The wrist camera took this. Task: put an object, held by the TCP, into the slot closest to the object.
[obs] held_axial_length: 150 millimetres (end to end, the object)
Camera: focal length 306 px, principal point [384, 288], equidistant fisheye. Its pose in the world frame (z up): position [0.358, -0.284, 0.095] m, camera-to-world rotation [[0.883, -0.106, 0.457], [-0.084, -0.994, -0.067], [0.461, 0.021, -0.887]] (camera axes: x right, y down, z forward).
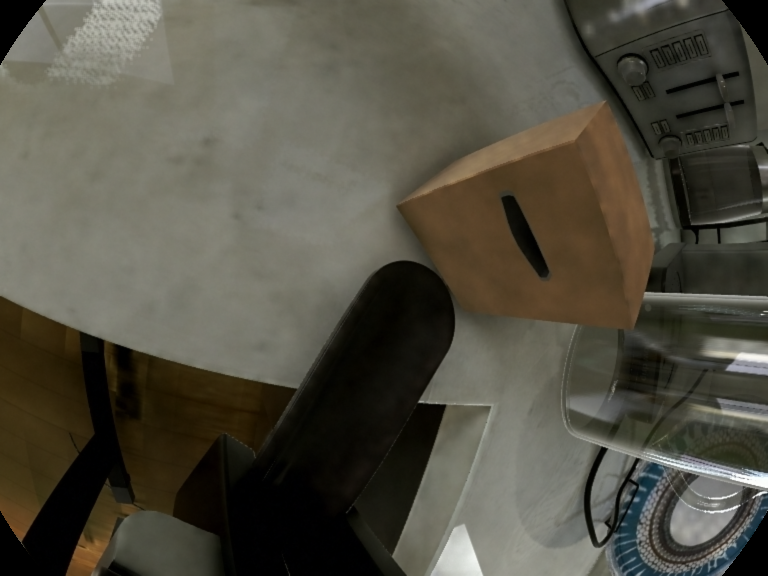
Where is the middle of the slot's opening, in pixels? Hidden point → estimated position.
[524, 239]
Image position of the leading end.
[434, 276]
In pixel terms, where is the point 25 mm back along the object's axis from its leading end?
[376, 373]
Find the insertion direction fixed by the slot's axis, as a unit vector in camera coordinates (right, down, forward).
[0.68, -0.64, 0.34]
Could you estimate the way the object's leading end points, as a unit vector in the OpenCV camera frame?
[0.51, -0.77, 0.37]
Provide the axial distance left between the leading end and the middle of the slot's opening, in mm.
26.6
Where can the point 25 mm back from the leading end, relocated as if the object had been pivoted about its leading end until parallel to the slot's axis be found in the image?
[354, 356]
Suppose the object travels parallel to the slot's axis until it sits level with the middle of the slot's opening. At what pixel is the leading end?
[494, 214]
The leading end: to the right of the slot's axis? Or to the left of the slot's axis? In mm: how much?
10.5 mm left
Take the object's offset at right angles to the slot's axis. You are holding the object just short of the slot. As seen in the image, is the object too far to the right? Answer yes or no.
No
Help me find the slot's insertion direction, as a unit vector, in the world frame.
[0.83, 0.56, 0.00]
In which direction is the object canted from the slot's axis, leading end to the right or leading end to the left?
left
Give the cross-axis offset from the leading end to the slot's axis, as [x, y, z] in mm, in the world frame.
[4.9, -7.3, 5.7]
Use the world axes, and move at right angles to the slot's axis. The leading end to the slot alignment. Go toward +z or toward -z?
+z
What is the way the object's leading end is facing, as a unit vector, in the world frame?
[0.71, 0.70, -0.11]
